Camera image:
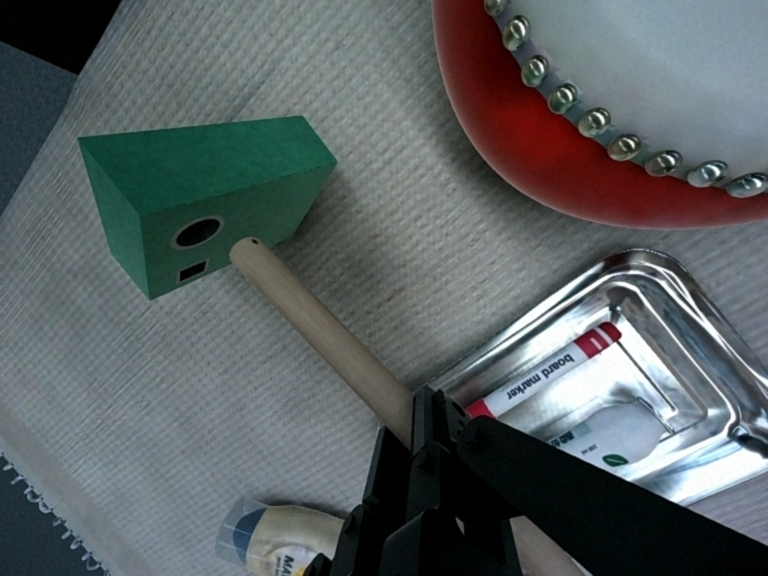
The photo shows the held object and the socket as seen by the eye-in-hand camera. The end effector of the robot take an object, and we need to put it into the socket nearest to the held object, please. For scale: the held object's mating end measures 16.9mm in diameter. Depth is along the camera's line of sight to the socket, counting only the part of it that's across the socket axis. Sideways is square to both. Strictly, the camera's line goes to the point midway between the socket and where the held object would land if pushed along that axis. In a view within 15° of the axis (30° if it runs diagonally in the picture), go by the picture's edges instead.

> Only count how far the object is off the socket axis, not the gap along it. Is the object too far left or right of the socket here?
right

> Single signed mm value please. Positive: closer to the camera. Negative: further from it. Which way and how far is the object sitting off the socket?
8

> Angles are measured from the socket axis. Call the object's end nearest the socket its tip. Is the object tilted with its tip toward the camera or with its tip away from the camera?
It's tilted 15° with its tip away from the camera.

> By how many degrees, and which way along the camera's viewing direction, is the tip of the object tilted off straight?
15° away from the camera
